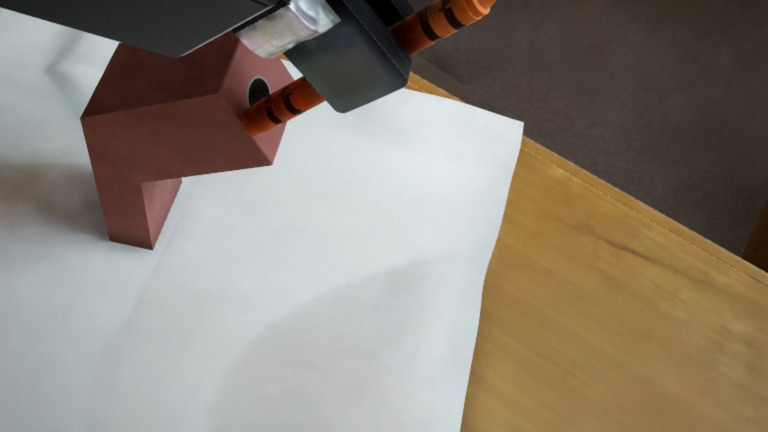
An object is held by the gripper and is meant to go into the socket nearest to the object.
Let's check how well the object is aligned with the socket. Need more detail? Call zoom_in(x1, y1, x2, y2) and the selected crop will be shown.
zoom_in(200, 30, 360, 190)
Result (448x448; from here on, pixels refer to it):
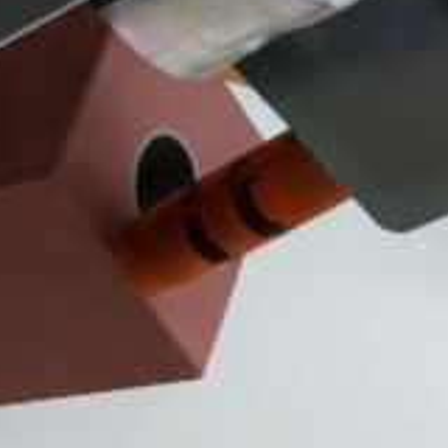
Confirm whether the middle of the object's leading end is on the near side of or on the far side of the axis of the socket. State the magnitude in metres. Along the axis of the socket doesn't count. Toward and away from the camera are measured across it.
near side, 0.0078 m
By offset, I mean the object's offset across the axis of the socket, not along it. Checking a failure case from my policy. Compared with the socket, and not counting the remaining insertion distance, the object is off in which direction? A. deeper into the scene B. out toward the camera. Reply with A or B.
B
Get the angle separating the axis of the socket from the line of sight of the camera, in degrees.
58.0°
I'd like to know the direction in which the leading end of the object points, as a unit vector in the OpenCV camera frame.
[-0.76, 0.32, 0.56]
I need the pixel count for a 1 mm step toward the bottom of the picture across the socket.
10.1
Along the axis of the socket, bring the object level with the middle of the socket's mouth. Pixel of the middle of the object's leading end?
(136, 260)
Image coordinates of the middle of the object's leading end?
(144, 259)
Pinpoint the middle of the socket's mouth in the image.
(166, 191)
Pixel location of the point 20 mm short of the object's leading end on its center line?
(291, 178)
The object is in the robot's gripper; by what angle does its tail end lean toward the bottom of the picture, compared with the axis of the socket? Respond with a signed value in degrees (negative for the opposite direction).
-15.4
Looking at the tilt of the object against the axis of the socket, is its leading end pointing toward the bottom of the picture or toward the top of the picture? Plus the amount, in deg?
down, 15.4°
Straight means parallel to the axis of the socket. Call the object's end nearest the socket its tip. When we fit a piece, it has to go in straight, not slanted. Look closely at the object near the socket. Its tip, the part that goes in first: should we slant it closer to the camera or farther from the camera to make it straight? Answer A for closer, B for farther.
A
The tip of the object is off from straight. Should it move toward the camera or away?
toward
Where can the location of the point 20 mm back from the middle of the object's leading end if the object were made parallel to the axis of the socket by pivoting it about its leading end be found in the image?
(323, 230)
